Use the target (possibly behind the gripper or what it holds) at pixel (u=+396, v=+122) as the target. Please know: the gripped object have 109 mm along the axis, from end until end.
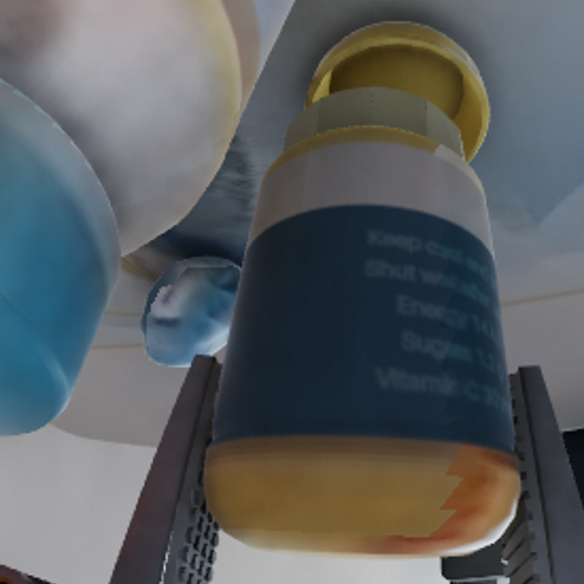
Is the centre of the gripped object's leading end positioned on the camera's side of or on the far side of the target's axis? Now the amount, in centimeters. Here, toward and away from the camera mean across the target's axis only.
0.0 cm
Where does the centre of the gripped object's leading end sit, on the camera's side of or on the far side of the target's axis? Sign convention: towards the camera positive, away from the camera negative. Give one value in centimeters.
0.0
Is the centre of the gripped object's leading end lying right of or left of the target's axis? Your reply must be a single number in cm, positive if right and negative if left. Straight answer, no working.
-0.7
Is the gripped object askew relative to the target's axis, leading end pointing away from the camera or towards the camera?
Towards
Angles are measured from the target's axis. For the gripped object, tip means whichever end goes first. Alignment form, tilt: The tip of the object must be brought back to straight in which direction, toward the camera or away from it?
The tip must be brought back 7.6° away from the camera.
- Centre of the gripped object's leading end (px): [373, 157]
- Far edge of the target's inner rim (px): [393, 188]
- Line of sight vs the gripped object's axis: 44.3°
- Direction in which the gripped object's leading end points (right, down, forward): [0.02, -0.75, 0.66]
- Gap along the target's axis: 1.9 cm
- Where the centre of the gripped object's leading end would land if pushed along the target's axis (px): [375, 122]
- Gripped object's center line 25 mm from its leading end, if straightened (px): [370, 214]
